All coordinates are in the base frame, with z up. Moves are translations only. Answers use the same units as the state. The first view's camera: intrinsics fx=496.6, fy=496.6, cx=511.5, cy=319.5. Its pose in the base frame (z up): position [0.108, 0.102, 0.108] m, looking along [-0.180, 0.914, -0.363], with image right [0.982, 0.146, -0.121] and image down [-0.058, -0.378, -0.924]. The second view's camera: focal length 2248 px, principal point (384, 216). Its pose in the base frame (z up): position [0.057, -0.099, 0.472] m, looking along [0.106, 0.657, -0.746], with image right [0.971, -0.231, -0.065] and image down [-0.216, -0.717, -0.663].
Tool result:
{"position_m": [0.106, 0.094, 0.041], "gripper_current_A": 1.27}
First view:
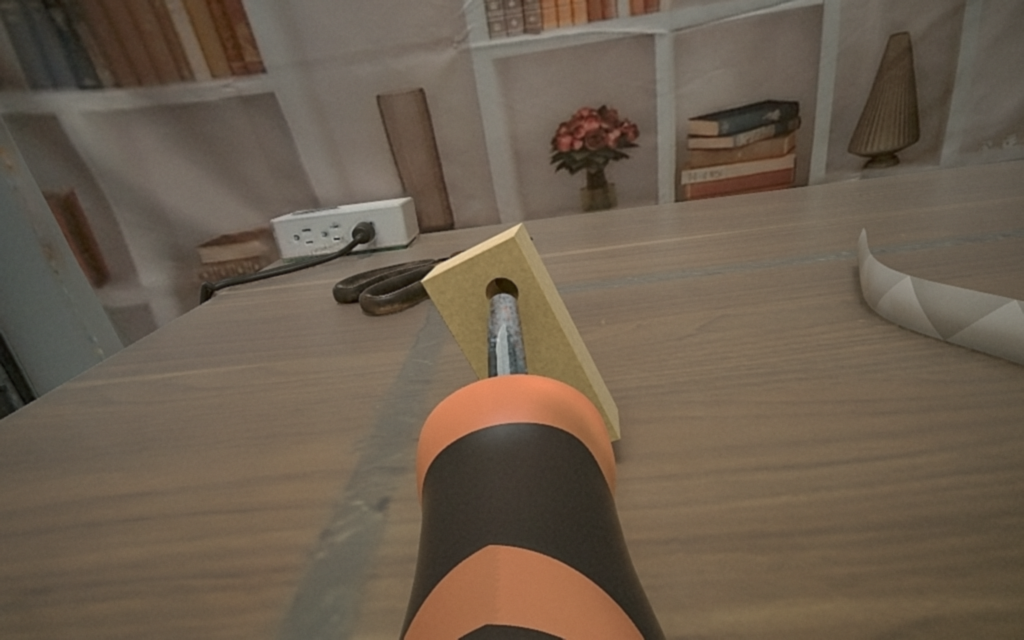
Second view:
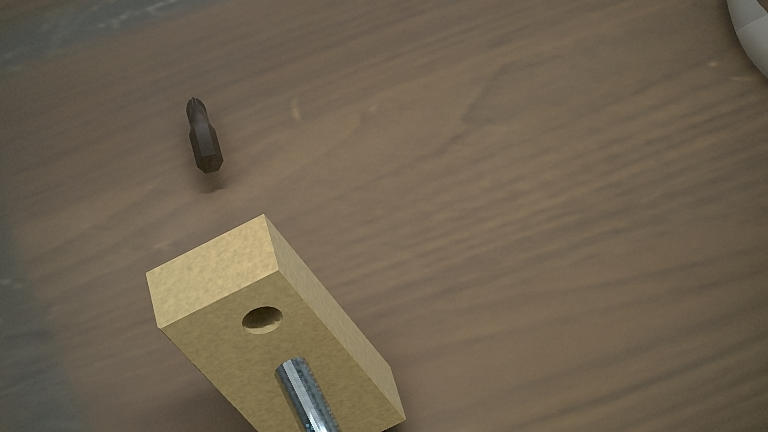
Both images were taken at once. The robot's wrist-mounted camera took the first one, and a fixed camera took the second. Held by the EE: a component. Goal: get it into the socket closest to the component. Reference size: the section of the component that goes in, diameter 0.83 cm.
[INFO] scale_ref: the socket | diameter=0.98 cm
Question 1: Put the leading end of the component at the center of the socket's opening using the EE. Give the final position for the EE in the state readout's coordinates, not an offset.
[0.103, 0.111, 0.039]

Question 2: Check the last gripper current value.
1.27 A
